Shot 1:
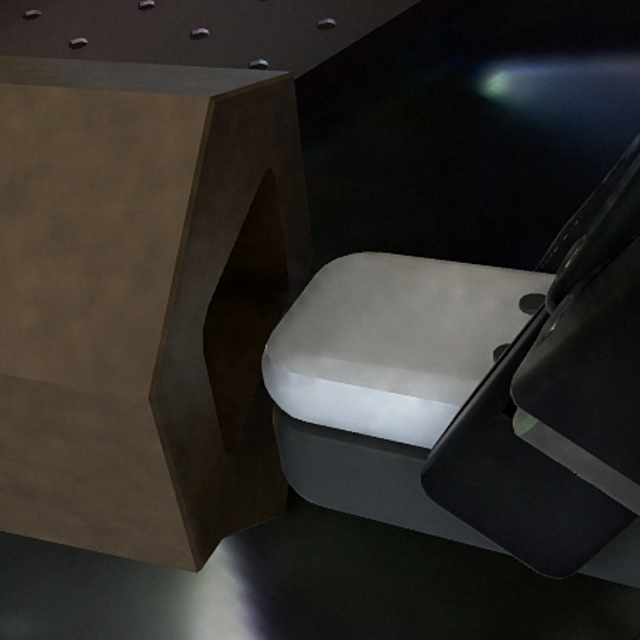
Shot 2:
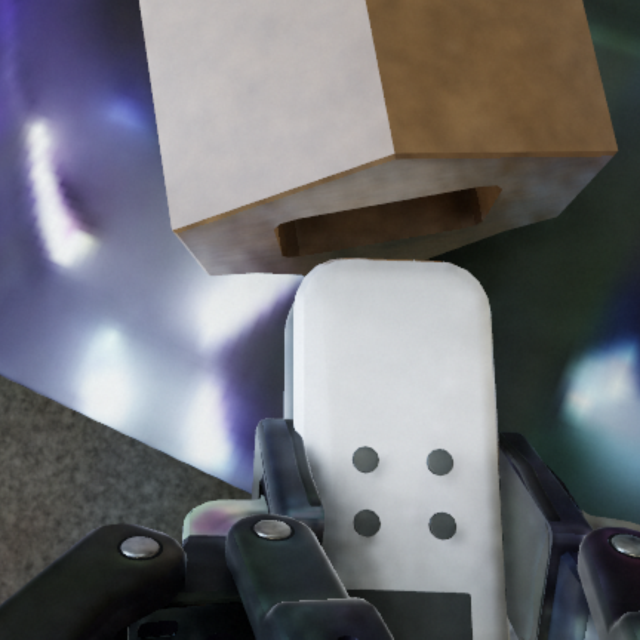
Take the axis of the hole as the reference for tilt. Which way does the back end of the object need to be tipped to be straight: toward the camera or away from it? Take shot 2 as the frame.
The back end needs to be tipped away from the camera.
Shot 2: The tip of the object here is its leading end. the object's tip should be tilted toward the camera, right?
yes
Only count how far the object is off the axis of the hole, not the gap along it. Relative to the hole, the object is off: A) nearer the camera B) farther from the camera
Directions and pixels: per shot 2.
B
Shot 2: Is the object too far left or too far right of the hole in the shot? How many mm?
Left, 2.2 mm
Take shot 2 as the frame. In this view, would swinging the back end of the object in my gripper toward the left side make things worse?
Yes
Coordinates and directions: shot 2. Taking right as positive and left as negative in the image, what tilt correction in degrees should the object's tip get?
-8°
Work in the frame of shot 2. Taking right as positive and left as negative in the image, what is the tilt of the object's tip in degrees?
8°
